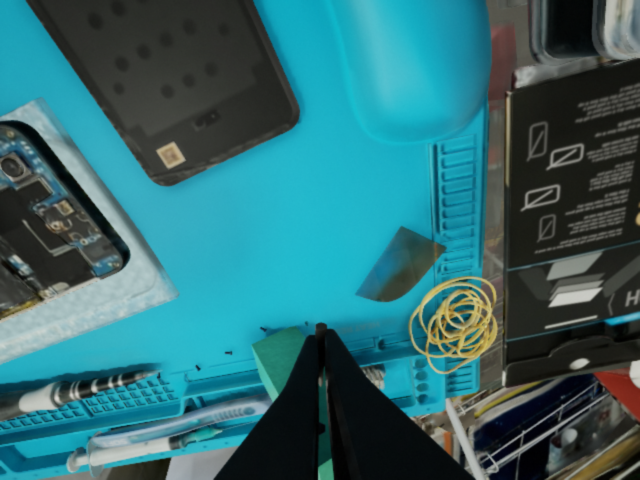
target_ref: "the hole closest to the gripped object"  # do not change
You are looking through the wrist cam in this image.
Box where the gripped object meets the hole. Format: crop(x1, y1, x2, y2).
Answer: crop(220, 260, 440, 480)
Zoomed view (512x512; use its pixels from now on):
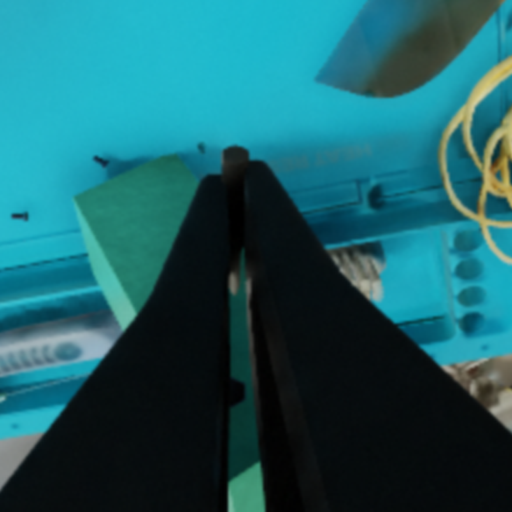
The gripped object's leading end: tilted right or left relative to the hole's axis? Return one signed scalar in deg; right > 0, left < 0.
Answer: -6.9
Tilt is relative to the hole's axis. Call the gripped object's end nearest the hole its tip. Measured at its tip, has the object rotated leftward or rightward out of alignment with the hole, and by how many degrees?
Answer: Leftward, 6.9°
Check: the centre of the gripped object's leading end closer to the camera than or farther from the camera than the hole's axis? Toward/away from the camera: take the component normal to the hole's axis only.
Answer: closer
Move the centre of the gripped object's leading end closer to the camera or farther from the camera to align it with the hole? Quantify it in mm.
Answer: 7 mm farther
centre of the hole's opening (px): (231, 392)
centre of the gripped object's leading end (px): (234, 292)
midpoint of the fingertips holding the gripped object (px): (234, 200)
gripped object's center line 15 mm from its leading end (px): (235, 220)
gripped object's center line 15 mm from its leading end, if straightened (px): (222, 220)
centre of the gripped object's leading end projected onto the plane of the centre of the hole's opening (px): (256, 424)
